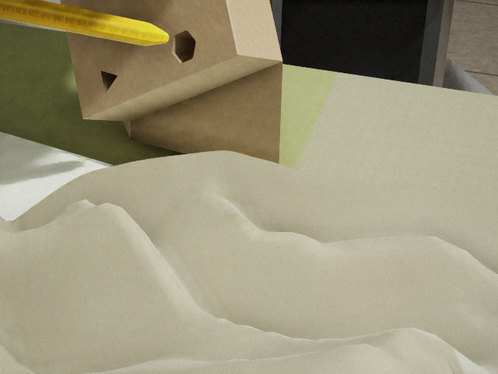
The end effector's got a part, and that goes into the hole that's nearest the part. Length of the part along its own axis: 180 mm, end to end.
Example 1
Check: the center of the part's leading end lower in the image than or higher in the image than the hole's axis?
higher

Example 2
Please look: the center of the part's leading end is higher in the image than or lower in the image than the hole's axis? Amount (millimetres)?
higher, 2.0 mm

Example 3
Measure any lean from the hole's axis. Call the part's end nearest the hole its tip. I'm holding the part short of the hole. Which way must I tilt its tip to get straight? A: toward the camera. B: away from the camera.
B

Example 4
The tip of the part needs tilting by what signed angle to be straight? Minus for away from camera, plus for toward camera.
-14°

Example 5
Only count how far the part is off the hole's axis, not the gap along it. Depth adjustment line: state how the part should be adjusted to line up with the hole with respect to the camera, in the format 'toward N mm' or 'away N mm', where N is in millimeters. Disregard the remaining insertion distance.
toward 1.9 mm

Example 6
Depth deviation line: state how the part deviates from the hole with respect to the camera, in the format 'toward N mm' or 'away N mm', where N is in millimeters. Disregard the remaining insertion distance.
away 1.9 mm

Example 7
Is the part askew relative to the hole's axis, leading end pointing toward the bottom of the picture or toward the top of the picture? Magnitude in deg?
down, 2 deg

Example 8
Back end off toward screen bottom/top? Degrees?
Toward screen top, 2°

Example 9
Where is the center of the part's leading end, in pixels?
[167, 38]

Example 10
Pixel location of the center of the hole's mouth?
[183, 46]

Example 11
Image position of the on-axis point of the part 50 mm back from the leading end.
[34, 11]

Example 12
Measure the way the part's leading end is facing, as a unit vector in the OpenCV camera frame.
[0.76, 0.06, 0.65]

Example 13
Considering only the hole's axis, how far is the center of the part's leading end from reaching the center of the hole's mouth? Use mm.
6.9 mm

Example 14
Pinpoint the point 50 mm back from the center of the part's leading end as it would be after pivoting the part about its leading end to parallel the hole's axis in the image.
[56, 21]

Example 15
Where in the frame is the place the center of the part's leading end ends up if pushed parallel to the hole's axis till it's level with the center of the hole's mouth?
[180, 40]
